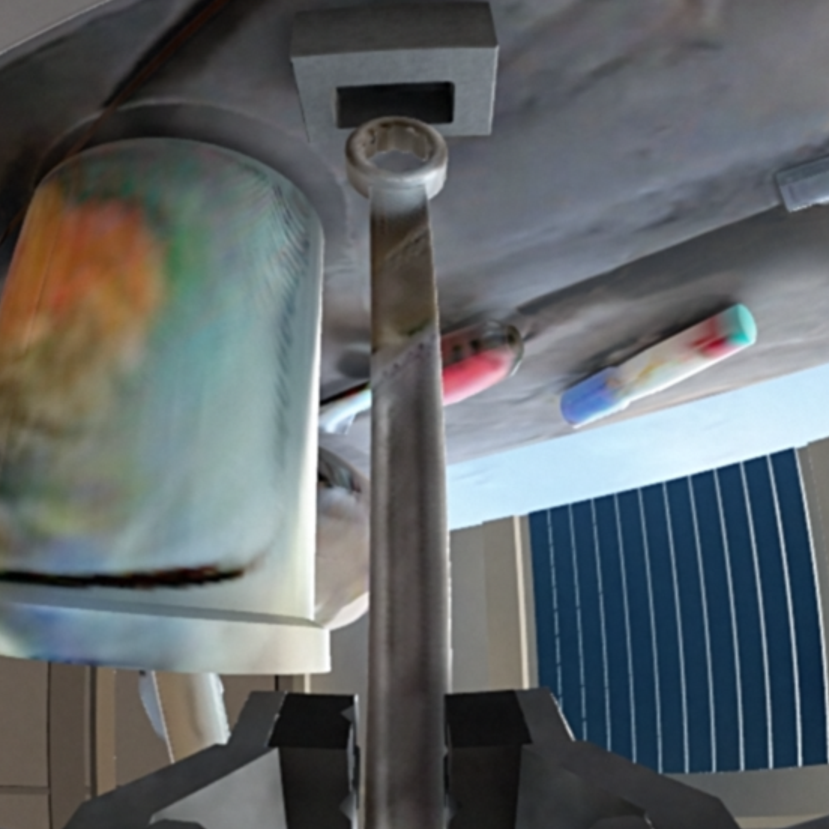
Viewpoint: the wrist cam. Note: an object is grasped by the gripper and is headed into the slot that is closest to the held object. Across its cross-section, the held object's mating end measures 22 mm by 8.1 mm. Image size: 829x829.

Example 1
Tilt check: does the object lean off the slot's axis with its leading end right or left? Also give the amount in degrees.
Right, 1°
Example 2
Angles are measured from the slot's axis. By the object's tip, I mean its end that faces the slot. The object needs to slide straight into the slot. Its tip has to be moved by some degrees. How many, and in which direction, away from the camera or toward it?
6 degrees, toward the camera.
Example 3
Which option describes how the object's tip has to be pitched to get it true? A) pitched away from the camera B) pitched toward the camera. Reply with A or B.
B
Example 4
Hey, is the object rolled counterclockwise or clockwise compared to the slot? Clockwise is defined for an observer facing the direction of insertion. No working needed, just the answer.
Clockwise
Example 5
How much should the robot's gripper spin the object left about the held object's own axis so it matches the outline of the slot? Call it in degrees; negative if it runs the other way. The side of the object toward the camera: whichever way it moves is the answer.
3
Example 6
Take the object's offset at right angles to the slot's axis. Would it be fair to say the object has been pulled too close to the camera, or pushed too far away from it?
pushed
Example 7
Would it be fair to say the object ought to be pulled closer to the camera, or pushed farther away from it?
pulled
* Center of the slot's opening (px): (393, 105)
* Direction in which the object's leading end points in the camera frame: [-0.01, -0.88, 0.47]
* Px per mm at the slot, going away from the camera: 3.2
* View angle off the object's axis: 40°
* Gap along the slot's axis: 2 mm
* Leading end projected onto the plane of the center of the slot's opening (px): (393, 123)
